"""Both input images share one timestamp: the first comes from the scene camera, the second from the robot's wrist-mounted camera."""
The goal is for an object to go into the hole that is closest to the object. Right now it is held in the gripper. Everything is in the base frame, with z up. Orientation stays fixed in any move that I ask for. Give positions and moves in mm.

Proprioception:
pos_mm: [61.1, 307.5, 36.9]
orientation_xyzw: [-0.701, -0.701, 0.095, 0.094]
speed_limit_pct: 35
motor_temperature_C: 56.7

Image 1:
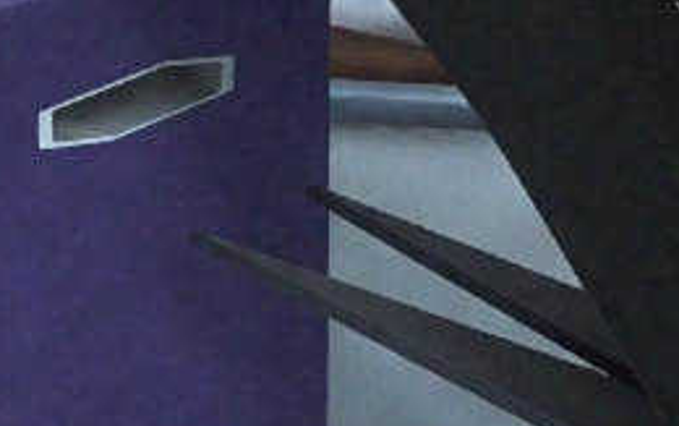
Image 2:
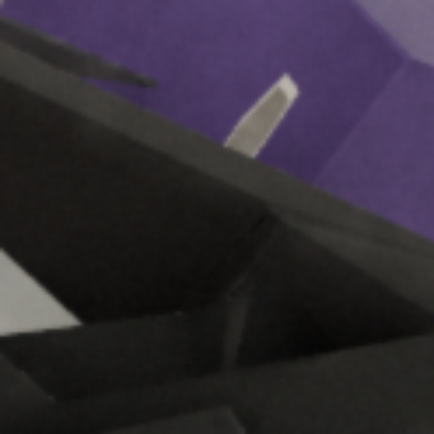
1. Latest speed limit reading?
35%
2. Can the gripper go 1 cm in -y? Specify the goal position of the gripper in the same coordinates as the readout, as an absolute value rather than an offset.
[61.1, 297.5, 36.9]
